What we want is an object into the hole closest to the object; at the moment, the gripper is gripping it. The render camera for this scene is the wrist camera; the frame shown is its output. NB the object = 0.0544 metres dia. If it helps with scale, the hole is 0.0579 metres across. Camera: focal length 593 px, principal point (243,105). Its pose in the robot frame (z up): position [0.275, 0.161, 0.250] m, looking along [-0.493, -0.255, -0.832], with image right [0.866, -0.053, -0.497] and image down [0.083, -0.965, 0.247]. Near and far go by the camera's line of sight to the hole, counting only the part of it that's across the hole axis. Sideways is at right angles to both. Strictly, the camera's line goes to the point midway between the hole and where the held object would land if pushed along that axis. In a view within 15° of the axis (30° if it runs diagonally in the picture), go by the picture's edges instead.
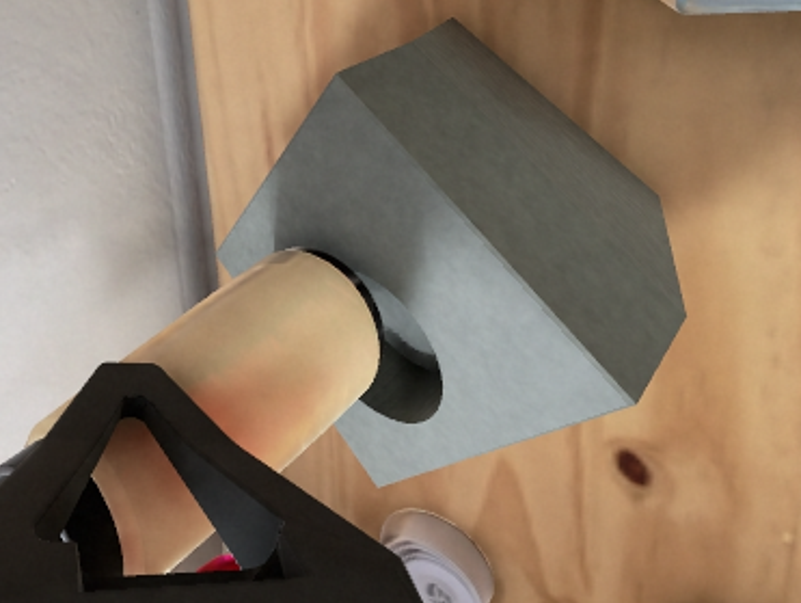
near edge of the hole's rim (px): (410,313)
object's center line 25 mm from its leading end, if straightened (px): (265,358)
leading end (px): (315,319)
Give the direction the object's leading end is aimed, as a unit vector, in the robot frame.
[0.13, -0.10, -0.99]
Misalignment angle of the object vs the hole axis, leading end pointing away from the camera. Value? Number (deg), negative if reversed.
16
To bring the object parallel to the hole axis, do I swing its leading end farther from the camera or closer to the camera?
closer
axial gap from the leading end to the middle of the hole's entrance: 9.2 mm
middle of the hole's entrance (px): (367,344)
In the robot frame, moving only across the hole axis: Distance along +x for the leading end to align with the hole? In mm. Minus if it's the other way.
14.4
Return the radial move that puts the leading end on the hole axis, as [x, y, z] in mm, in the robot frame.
[14.4, -9.1, 3.9]
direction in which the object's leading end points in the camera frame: [0.61, -0.14, 0.78]
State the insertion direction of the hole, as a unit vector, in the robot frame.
[0.32, 0.10, -0.94]
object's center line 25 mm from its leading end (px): (275,351)
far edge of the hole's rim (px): (332,371)
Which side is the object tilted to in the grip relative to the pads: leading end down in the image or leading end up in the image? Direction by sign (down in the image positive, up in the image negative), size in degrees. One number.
-6
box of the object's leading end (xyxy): [256, 246, 385, 391]
